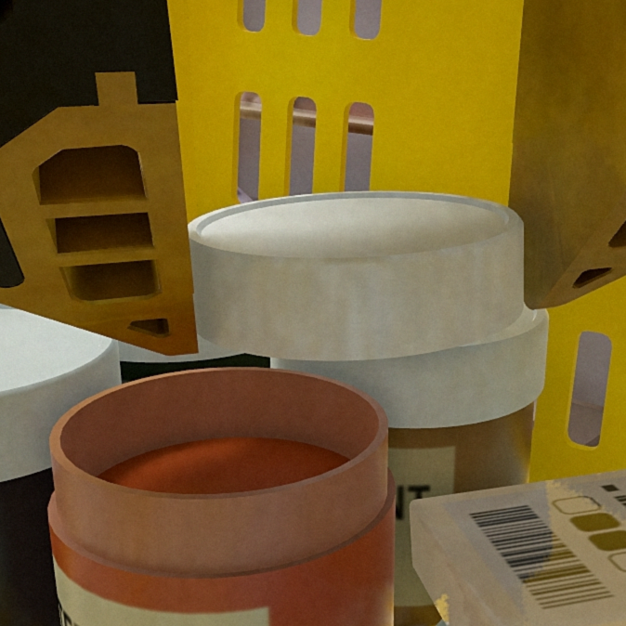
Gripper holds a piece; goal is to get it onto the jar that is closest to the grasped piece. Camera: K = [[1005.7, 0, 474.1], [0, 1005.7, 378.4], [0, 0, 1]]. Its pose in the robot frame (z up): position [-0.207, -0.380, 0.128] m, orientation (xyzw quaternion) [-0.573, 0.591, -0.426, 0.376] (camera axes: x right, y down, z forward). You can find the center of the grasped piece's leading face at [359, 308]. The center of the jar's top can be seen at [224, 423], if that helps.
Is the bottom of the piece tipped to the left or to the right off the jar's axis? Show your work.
Bottom at [359, 308]
10 mm back along its center line: [356, 249]
If it were straight, that would be at [359, 250]
The difference has a component of 3.4 px to the left
At about 6.17 px/mm, that's 3.4 / 6.17 = 0.6 mm
Its rear end leans asin(0.6 / 10) = 3° that way, so its bottom points to the right
=> Right

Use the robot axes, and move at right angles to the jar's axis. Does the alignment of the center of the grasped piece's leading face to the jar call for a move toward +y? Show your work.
Move to the right ≈ -21.2 mm, along [0.11, -0.99, 0.00]
Move further from the camera ≈ -19.7 mm, along [0.99, 0.11, 0.00]
y: -21.2 × -0.99 + -19.7 × 0.11 = 18.8 mm
=> Yes

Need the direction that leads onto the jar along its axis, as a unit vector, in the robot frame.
[0.00, 0.00, -1.00]

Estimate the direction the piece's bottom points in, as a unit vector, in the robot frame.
[-0.01, -0.06, -1.00]

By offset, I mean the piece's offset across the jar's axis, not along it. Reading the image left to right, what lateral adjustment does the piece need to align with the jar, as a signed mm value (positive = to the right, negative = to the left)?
-21.2 mm

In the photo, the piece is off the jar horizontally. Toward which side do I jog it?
The left side

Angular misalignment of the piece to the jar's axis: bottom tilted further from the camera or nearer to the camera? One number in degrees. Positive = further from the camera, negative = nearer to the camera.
-1

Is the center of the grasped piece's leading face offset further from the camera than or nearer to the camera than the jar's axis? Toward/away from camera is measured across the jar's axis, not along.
Further

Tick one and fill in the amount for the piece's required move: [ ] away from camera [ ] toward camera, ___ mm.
Toward camera, 19.7 mm

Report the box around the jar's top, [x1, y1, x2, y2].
[50, 367, 387, 499]

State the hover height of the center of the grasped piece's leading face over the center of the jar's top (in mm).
11.5

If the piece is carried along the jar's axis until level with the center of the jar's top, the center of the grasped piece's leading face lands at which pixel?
[359, 373]
